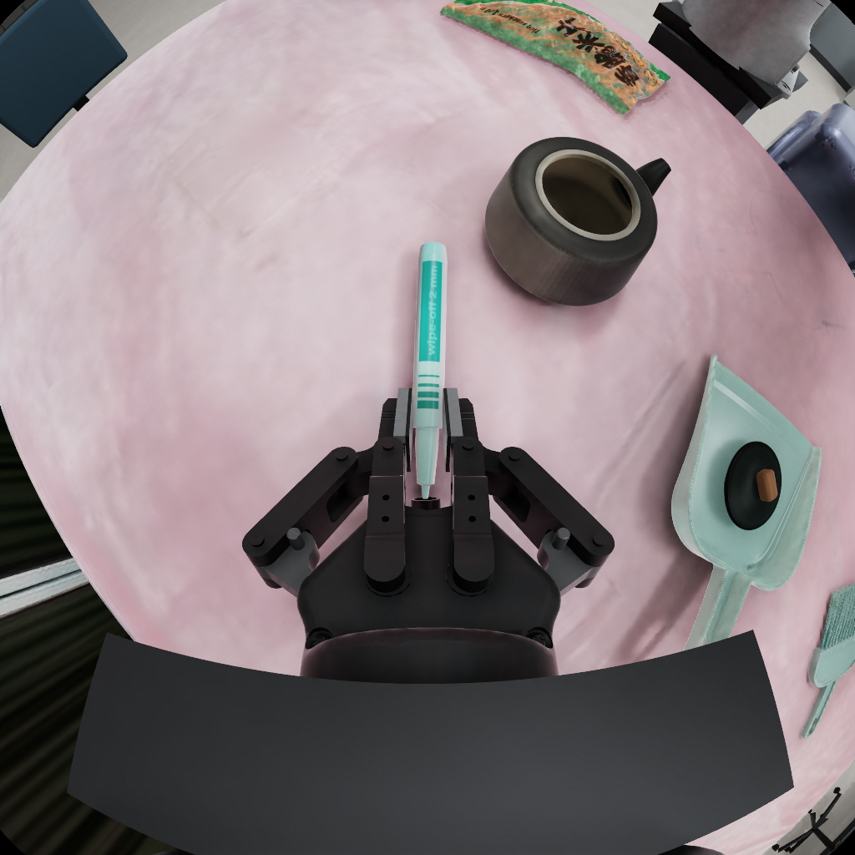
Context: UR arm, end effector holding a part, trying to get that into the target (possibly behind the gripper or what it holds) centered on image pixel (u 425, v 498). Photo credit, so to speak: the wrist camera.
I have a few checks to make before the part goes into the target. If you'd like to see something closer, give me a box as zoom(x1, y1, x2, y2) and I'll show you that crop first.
zoom(380, 420, 480, 520)
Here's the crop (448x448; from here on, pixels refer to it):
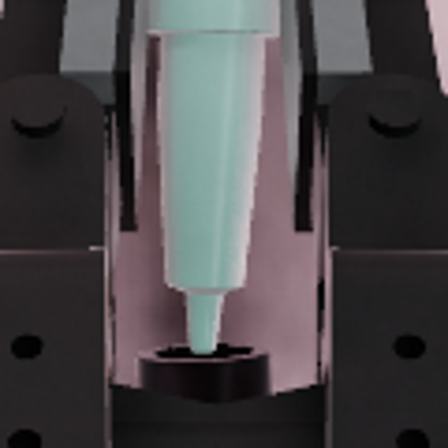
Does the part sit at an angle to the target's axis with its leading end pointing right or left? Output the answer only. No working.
left
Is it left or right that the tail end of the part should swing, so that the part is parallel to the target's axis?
left
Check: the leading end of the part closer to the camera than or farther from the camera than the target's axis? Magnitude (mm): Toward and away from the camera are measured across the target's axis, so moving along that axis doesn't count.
Unclear from this view: somewhere between 11.0 mm closer and 3.0 mm farther. A closer look or another angle would help.
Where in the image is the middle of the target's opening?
(203, 352)
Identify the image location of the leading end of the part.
(202, 353)
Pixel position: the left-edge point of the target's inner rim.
(152, 354)
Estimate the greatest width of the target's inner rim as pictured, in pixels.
102 px
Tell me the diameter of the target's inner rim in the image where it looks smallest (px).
14 px
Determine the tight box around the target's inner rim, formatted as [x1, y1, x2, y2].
[152, 345, 254, 359]
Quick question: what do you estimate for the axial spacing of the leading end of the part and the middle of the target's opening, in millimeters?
0.9 mm
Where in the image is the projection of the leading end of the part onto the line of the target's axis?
(203, 345)
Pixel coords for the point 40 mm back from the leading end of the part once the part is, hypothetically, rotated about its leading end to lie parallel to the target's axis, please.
(189, 7)
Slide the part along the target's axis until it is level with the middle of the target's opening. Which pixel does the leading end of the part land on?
(202, 360)
